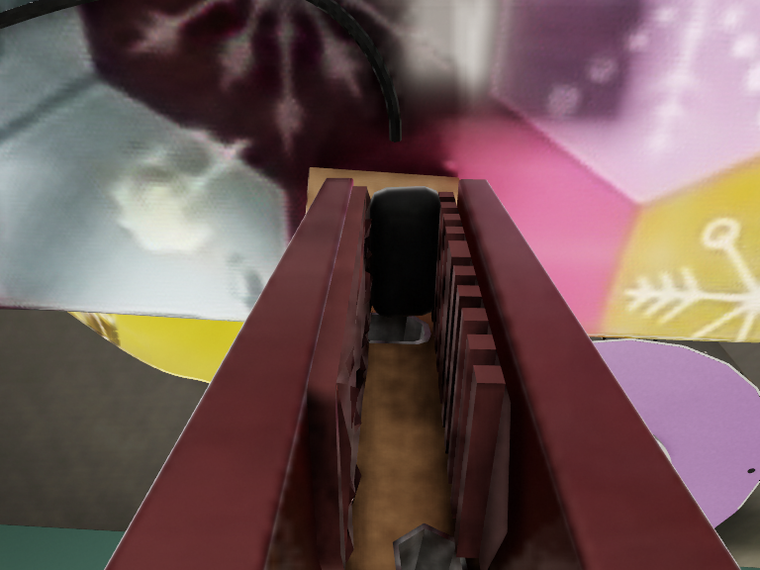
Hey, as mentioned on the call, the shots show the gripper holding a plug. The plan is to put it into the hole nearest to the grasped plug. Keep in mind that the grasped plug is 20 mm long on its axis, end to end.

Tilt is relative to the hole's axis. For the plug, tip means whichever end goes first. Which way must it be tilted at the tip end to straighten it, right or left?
left

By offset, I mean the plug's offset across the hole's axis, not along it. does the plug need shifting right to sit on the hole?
no

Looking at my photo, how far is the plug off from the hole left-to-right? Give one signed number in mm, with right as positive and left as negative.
+1.7 mm
